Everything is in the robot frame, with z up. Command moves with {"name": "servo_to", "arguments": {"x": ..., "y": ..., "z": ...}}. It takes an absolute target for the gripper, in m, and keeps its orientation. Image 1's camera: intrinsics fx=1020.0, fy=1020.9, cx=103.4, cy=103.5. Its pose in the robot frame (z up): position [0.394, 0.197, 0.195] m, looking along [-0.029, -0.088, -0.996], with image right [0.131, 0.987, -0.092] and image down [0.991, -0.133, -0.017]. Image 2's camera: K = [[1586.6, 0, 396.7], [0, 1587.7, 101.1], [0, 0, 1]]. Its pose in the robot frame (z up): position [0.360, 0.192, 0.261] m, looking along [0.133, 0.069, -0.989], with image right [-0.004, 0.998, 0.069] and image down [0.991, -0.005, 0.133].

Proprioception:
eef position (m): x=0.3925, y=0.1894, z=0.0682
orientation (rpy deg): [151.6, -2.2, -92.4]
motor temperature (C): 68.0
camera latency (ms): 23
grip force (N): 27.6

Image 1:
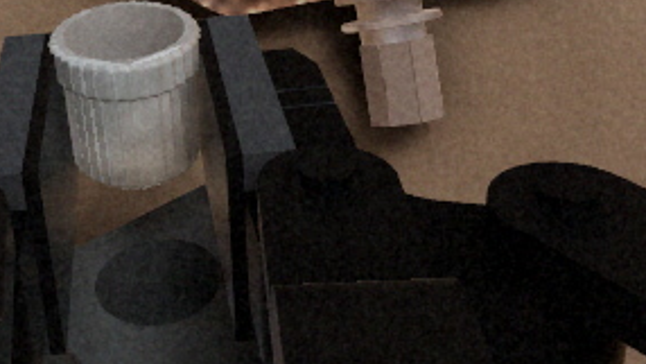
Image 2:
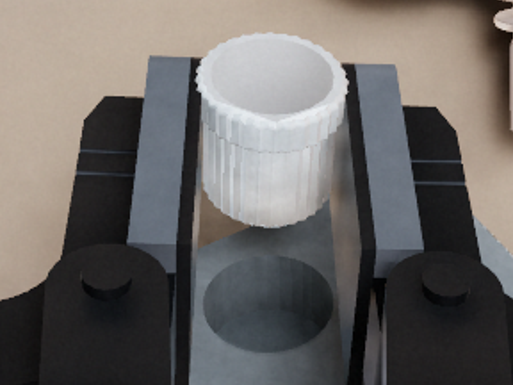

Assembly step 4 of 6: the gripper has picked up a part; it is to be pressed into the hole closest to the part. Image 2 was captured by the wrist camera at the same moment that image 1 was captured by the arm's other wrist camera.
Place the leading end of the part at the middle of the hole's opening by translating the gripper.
{"name": "servo_to", "arguments": {"x": 0.4094, "y": 0.1894, "z": 0.0596}}
